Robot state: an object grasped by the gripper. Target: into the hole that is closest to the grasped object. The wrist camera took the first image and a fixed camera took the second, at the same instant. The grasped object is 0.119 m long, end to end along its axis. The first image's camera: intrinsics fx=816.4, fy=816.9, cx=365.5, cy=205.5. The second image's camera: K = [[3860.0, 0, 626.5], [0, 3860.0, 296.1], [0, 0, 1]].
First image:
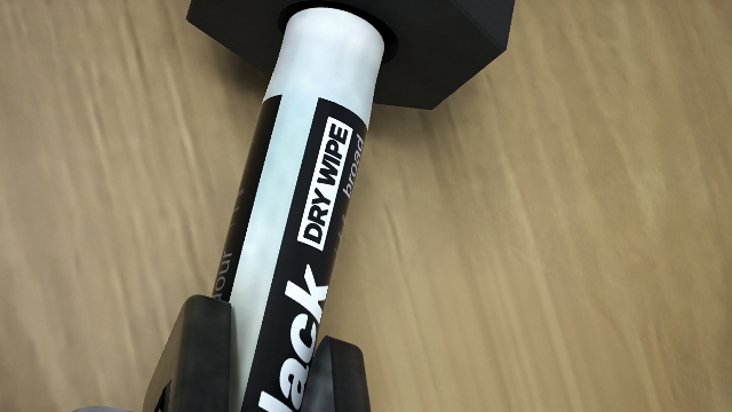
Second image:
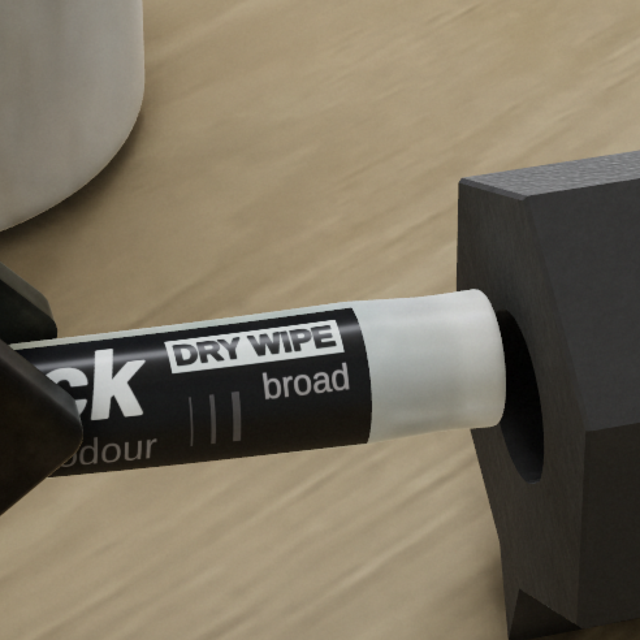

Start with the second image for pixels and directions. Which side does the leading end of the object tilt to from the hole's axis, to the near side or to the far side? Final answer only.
Far side
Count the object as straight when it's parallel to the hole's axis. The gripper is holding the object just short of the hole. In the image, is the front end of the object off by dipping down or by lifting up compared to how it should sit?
down
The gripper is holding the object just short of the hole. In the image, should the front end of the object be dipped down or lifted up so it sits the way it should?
up
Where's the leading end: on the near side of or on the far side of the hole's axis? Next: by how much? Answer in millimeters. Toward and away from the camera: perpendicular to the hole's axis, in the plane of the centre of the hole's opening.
2.7 mm to the near side
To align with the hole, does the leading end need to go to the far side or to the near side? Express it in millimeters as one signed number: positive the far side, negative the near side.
2.7
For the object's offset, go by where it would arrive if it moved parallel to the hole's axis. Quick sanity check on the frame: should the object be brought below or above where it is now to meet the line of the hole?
Below
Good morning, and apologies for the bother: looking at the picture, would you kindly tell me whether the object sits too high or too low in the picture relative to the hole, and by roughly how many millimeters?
Too high, by 5.8 mm
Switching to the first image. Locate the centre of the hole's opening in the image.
(337, 36)
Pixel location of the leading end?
(335, 36)
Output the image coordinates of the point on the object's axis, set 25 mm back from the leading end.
(305, 156)
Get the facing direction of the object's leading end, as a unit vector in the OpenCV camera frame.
[0.20, -0.91, 0.37]
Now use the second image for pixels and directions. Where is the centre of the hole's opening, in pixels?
(516, 398)
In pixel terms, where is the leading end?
(486, 358)
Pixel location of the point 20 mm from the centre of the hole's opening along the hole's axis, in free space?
(369, 424)
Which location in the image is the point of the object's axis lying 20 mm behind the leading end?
(338, 375)
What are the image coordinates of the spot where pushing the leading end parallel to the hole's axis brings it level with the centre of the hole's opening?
(513, 354)
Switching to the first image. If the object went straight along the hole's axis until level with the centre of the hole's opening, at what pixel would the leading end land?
(340, 19)
